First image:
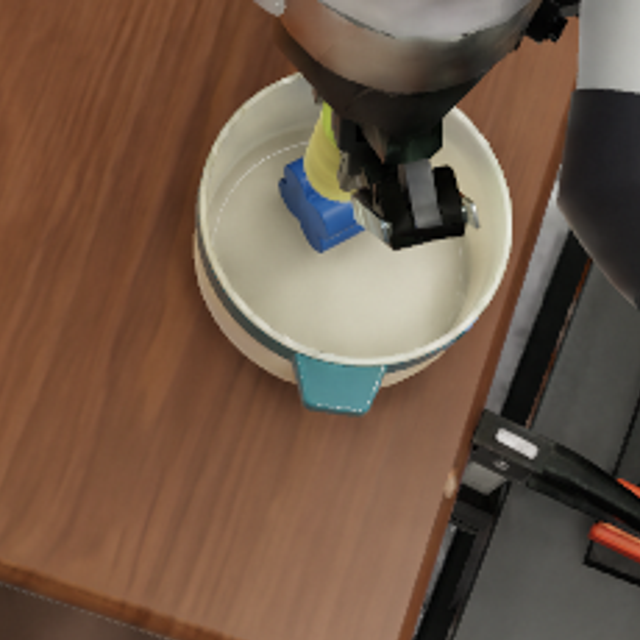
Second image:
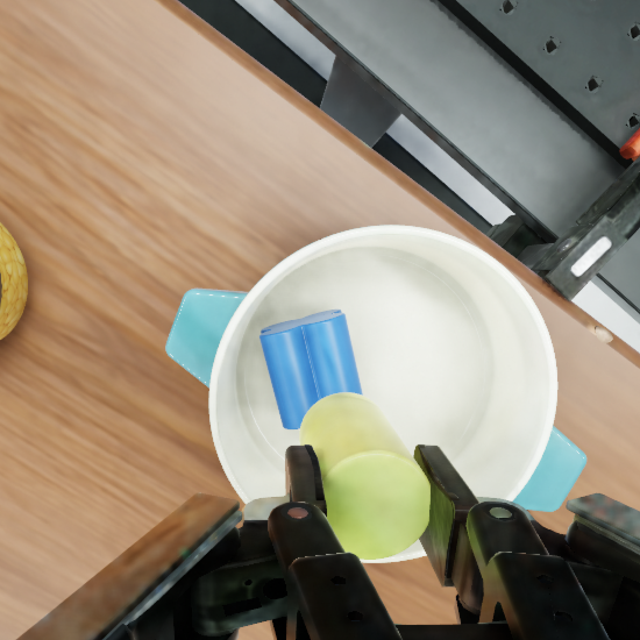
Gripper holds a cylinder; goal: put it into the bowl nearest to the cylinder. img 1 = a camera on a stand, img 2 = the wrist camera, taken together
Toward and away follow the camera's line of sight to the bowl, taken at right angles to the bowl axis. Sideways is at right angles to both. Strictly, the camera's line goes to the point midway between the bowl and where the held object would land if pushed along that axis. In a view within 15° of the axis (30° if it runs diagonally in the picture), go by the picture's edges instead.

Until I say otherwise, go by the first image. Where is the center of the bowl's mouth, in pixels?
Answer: x=358, y=212
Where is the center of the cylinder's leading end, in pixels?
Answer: x=342, y=165
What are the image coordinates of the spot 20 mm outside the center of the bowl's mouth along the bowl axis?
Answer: x=366, y=195
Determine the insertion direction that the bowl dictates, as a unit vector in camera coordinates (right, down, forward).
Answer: [-0.24, 0.24, 0.94]
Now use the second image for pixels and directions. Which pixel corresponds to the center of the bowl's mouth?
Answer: x=381, y=408
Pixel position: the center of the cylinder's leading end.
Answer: x=343, y=434
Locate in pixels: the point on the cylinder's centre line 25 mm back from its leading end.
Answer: x=354, y=461
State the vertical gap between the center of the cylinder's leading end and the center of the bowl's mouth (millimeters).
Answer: 16.8
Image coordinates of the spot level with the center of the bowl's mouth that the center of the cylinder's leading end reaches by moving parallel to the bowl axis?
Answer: x=339, y=421
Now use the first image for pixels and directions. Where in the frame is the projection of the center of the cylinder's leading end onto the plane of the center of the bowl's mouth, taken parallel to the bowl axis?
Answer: x=335, y=180
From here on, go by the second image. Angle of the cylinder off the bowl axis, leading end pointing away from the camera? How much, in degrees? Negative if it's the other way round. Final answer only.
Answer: -2.8
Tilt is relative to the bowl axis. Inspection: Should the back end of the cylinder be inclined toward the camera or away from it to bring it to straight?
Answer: The back end should be inclined 2.8° toward the camera.
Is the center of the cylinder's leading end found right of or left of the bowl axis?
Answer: Left
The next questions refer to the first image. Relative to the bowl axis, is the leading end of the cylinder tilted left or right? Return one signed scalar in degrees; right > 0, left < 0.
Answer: 0.2
